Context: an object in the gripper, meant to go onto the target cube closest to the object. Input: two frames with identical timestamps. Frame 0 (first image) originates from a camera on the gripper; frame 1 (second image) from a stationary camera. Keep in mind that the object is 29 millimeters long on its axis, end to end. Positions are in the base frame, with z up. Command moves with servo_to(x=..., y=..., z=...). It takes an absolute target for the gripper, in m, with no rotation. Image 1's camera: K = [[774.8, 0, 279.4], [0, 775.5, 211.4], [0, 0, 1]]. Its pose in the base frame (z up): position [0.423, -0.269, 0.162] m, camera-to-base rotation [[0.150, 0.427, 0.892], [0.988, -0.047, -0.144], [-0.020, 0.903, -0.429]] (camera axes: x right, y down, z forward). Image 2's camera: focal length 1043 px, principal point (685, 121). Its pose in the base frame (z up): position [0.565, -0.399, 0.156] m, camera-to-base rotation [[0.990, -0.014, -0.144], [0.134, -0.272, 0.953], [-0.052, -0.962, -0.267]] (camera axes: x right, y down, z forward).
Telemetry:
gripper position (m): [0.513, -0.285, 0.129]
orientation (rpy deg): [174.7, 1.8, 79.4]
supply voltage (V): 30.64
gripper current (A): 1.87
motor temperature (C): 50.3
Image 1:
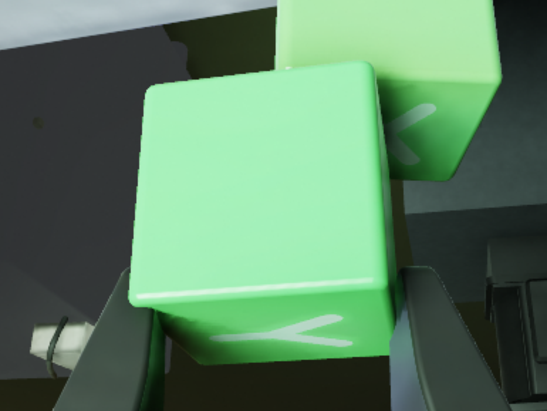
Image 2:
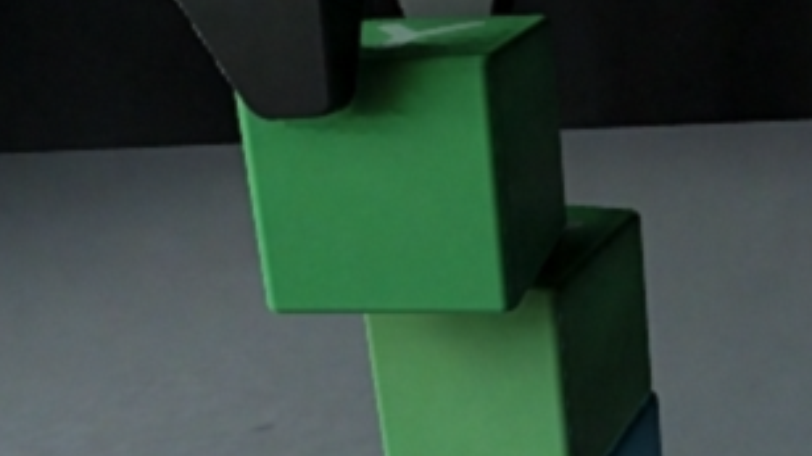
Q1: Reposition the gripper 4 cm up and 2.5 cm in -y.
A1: servo_to(x=0.513, y=-0.310, z=0.169)
